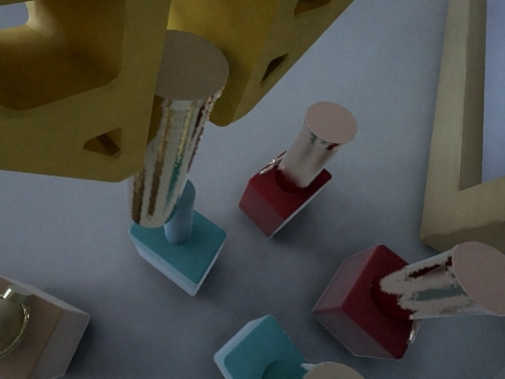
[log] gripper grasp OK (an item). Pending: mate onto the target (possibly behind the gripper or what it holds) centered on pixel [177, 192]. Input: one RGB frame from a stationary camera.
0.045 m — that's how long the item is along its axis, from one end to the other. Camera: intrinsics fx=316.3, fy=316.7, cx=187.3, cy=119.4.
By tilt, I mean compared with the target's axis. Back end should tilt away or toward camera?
toward

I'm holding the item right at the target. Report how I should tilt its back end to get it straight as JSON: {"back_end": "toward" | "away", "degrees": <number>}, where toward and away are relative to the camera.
{"back_end": "toward", "degrees": 5}

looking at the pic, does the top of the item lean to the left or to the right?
right

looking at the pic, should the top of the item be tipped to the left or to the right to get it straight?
left

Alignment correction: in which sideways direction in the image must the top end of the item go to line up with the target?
Left

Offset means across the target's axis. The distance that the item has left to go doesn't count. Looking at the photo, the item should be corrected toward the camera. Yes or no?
No

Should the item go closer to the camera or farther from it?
Farther

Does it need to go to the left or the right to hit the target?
right

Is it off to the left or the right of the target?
left
